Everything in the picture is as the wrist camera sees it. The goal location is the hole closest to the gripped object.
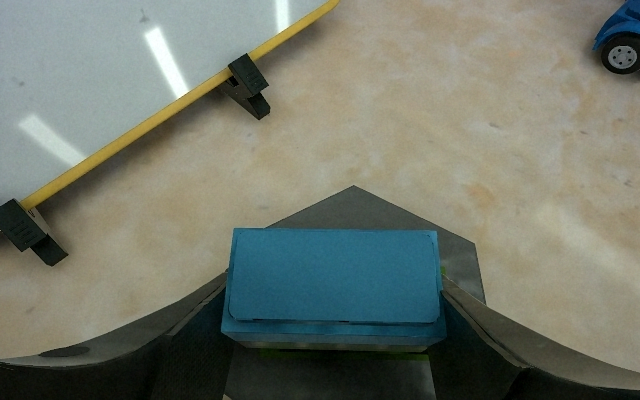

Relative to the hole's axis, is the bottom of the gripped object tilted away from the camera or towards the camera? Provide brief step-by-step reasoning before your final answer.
If it were straight, the gripped object would be seen about 17° from end-on
It's seen about 12° from end-on
Its back end leans 17 - 12 = 5° towards the camera, so its bottom points away from the camera
=> Away
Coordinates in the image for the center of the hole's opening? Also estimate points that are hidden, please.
(357, 309)
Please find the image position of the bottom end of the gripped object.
(333, 305)
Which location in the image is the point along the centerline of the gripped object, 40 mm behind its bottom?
(333, 277)
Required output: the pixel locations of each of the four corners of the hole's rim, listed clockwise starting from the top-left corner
(277, 269), (435, 271), (446, 354), (271, 351)
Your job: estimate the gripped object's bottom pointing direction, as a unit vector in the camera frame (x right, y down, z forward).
[0.03, 0.44, 0.90]
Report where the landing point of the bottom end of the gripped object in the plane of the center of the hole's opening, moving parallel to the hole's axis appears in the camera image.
(333, 309)
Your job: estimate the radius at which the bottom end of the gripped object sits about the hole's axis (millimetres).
9.2 mm
